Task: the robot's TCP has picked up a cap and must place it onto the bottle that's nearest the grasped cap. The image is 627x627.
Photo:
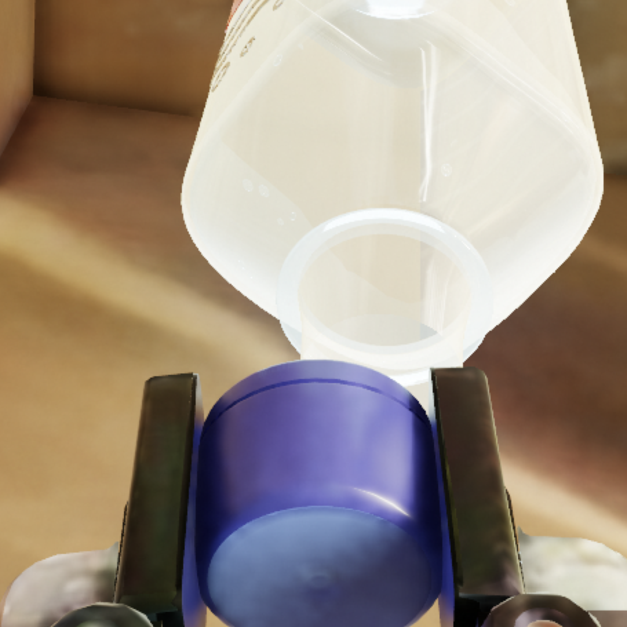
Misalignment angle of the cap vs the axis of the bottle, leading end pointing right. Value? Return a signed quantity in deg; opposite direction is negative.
-5
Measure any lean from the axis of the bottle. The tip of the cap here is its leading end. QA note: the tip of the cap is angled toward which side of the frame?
Left
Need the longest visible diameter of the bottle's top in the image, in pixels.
162
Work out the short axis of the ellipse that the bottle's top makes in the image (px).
124
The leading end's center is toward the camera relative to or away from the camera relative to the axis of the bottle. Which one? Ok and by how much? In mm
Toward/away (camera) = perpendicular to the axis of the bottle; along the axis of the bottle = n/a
7.6 mm toward
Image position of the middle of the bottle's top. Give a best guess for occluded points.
(380, 379)
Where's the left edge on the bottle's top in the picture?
(299, 373)
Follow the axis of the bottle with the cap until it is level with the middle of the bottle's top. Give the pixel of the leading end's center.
(327, 332)
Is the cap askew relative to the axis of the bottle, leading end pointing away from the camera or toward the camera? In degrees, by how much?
3° toward
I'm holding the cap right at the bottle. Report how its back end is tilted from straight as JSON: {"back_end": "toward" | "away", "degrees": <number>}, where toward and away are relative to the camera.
{"back_end": "away", "degrees": 3}
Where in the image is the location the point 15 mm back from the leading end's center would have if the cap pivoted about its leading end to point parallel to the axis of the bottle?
(308, 530)
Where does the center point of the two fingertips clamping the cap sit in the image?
(317, 423)
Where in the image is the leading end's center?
(317, 442)
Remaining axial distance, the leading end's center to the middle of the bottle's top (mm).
22.6 mm
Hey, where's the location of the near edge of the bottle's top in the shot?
(386, 313)
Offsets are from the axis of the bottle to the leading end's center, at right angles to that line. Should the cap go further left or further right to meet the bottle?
right
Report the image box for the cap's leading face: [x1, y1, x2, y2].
[200, 354, 434, 521]
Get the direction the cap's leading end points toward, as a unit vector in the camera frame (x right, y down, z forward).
[0.01, -0.60, 0.80]
